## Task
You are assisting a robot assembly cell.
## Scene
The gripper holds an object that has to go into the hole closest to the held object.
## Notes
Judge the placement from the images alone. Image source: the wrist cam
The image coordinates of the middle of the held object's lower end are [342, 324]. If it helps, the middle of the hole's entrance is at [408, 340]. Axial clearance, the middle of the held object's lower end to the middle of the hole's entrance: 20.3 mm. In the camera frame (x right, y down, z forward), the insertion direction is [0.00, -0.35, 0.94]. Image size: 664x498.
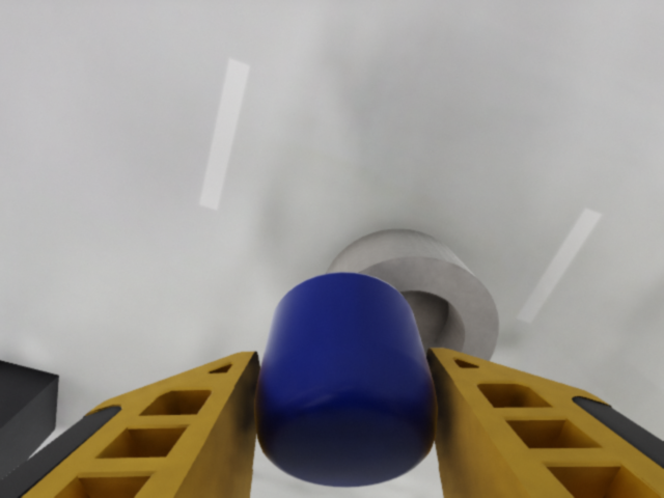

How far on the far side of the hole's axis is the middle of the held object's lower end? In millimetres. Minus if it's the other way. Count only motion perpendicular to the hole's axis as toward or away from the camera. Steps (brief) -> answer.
Leading end at [342, 324], hole at [408, 340]
Gap along the axis ≈ 20.3 mm
Pushed straight in, it lands at [341, 293]
Its miss has a component of 59.4 px towards the camera
Scale that way ≈ 2.24 px/mm
Offset = 59.4 / 2.24 = 26.5 mm
Final answer: -26.5

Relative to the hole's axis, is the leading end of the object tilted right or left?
right

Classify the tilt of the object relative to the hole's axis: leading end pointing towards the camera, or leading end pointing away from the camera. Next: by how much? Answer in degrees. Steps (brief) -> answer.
If it were straight, the object would be seen about 34° from end-on
It's seen about 45° from end-on
Its tail end leans 45 - 34 = 11° away from the camera, so its leading end points towards the camera
Final answer: 11° towards
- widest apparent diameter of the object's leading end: 138 px
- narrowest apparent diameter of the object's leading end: 100 px
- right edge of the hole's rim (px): [464, 329]
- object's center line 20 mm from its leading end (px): [344, 380]
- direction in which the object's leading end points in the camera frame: [0.01, -0.53, 0.85]
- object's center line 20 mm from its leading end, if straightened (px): [344, 369]
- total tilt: 11°
